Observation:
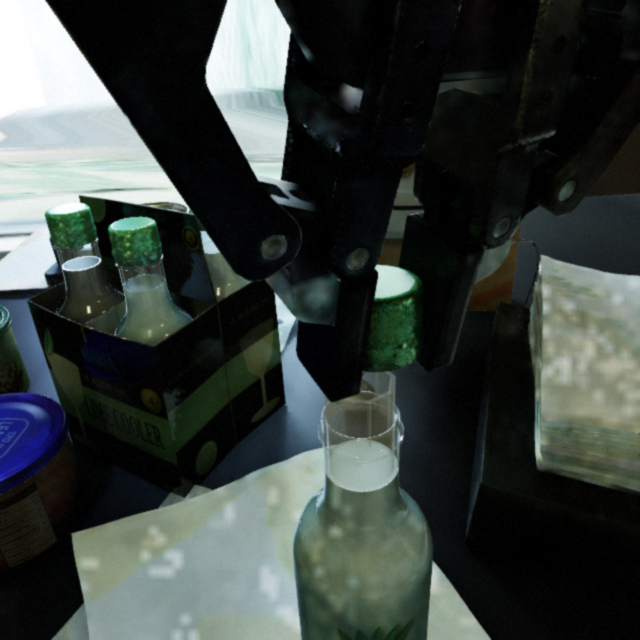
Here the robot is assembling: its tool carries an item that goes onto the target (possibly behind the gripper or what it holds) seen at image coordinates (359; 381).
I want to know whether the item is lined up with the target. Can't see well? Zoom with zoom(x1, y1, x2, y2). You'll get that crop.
zoom(260, 230, 450, 420)
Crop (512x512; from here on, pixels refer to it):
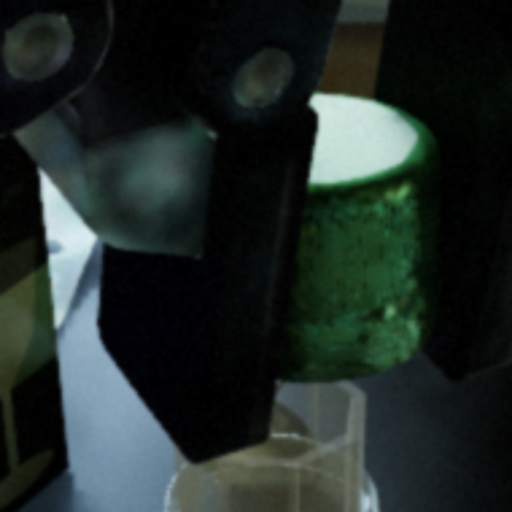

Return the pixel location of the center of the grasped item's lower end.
(309, 317)

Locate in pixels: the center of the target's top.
(268, 408)

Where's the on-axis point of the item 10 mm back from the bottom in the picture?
(308, 229)

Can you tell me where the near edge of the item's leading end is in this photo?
(310, 385)

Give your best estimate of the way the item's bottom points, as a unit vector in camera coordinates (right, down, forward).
[0.05, 0.89, 0.46]

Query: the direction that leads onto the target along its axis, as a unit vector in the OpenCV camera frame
[0.04, 0.87, 0.49]

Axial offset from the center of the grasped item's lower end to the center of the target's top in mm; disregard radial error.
12 mm

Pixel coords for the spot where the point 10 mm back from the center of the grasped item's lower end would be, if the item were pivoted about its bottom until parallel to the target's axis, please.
(309, 230)

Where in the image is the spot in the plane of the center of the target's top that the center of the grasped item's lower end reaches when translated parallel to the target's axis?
(308, 413)

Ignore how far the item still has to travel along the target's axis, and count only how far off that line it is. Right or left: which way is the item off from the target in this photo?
It's off to the right.

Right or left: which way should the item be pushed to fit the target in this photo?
It should be pushed to the left.

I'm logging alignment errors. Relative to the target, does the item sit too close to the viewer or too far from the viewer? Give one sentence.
It sits too close to the viewer.

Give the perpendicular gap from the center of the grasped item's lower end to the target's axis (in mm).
4
